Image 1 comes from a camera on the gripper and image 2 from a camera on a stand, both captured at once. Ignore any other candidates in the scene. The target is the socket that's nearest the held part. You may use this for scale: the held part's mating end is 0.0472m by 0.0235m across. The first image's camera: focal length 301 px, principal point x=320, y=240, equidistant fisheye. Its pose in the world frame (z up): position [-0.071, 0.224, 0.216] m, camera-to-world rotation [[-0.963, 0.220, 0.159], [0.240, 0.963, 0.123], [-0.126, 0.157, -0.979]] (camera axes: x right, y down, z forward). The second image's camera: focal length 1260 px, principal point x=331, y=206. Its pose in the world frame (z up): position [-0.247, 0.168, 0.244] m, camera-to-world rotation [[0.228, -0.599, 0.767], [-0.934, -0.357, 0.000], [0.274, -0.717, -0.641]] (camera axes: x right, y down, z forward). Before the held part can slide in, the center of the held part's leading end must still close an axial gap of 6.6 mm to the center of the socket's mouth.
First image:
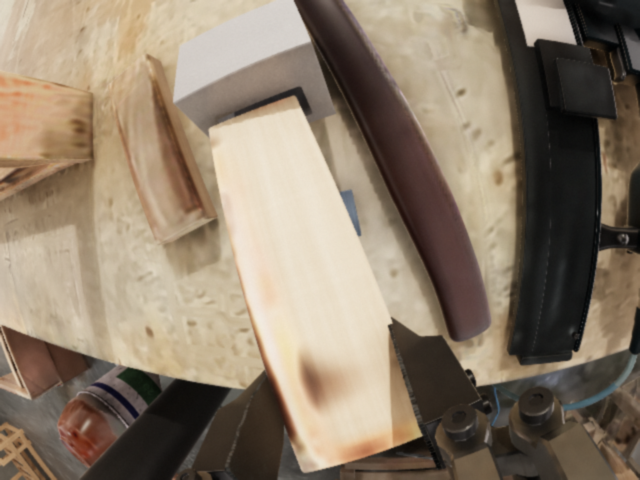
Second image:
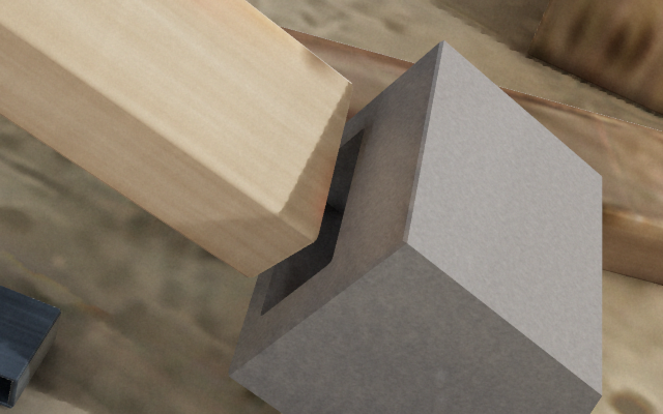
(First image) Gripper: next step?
Swing the held part's back end 5.4° left and 4.2° away from the camera, pivoting on its leading end. Twist it 8.1° counterclockwise, as seen from its back end. Move the held part 5.5 mm right and 1.6 mm away from the camera. Then slide it straight in.

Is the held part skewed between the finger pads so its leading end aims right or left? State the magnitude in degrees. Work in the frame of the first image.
1.0° right

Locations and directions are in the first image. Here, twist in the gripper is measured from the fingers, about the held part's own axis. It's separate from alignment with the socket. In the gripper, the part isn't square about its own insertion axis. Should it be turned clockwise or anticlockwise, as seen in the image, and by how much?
anticlockwise, 8.7°

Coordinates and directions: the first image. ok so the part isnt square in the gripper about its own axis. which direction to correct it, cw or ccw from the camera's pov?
ccw
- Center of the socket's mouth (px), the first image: x=265, y=115
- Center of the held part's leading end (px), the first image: x=257, y=124
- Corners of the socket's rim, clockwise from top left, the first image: x=216, y=120, x=300, y=85, x=313, y=113, x=237, y=143
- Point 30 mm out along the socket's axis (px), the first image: x=274, y=159
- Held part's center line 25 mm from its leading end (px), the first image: x=267, y=158
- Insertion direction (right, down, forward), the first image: [-0.23, -0.92, 0.30]
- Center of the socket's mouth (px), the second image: x=314, y=218
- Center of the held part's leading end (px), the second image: x=304, y=180
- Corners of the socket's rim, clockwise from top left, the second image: x=300, y=181, x=365, y=126, x=331, y=262, x=259, y=317
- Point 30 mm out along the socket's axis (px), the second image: x=209, y=138
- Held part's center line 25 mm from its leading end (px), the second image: x=218, y=118
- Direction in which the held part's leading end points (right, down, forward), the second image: [0.74, 0.53, 0.42]
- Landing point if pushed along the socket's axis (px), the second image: x=326, y=197
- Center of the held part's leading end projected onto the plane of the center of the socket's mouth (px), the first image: x=255, y=115
